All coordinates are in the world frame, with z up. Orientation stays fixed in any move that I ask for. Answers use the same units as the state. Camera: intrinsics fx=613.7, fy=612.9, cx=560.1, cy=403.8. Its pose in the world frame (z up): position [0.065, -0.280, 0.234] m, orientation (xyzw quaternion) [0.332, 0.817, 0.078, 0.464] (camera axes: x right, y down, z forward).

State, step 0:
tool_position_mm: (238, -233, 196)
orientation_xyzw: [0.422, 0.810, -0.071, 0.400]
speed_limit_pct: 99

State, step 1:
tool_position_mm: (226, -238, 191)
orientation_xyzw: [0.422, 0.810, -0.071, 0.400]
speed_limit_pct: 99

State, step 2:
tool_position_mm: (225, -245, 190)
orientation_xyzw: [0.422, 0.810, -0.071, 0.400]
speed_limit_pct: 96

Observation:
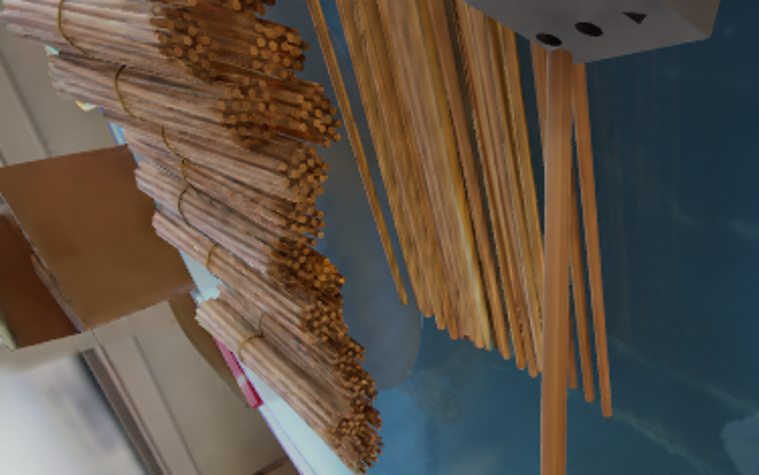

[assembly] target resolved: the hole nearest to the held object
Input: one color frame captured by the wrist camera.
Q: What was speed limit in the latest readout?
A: 96%

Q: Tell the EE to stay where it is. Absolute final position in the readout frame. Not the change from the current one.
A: (225, -245, 190)

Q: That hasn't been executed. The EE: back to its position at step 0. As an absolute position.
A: (238, -233, 196)
